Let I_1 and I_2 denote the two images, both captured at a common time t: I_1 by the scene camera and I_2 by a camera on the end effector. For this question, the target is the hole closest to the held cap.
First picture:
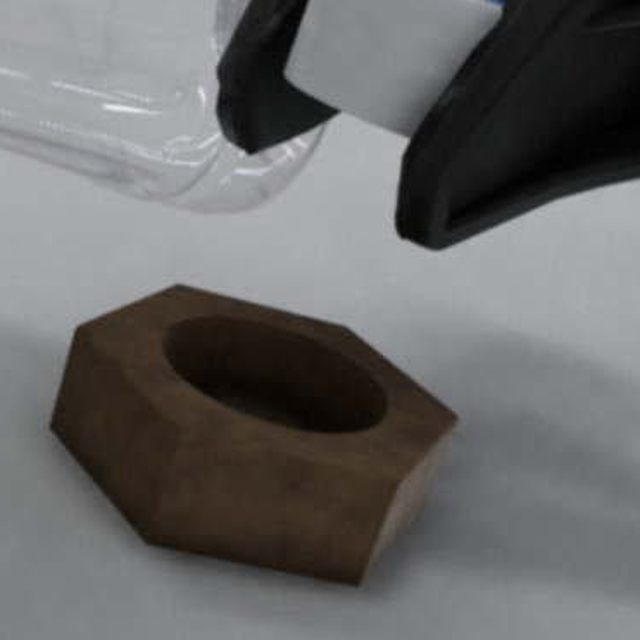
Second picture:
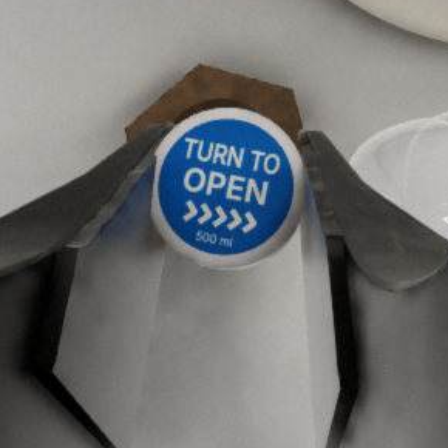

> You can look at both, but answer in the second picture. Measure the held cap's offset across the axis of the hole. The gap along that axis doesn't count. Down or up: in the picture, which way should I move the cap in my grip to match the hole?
up

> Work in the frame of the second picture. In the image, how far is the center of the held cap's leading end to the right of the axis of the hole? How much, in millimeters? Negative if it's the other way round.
+6

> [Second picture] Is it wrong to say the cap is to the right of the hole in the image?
No

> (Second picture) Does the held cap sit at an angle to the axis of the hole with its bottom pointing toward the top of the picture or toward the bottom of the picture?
Up

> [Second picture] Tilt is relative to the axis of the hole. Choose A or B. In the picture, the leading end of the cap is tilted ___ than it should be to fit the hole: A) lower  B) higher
B
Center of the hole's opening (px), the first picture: (276, 371)
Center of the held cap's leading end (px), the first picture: (387, 112)
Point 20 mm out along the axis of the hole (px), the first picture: (322, 234)
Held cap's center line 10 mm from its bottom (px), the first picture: (414, 41)
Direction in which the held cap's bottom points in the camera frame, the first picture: [-0.35, 0.88, 0.33]
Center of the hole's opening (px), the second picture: (219, 155)
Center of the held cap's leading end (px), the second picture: (232, 194)
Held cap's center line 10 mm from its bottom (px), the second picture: (228, 189)
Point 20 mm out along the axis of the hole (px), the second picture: (212, 138)
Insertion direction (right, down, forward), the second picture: [0.03, 0.31, 0.95]
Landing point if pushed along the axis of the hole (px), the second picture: (240, 215)
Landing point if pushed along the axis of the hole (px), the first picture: (310, 336)
